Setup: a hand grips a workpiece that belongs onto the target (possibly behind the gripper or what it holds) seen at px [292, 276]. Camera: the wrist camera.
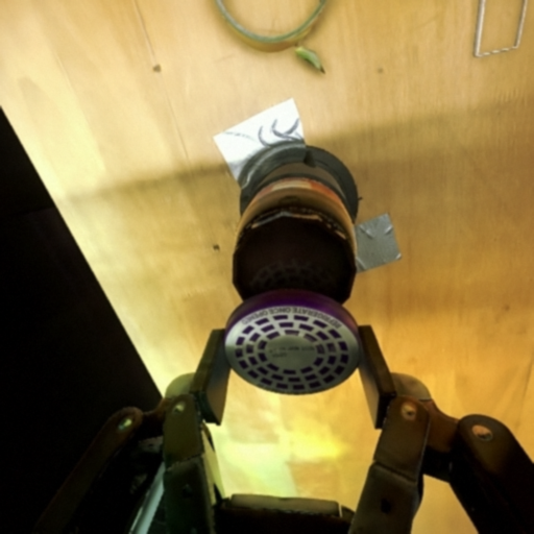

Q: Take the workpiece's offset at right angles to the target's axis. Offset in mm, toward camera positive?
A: -31 mm

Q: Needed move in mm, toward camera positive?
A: 31 mm

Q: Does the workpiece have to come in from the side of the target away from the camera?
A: Yes

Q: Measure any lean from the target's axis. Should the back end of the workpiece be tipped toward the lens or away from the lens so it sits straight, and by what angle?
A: Toward the lens, 7°
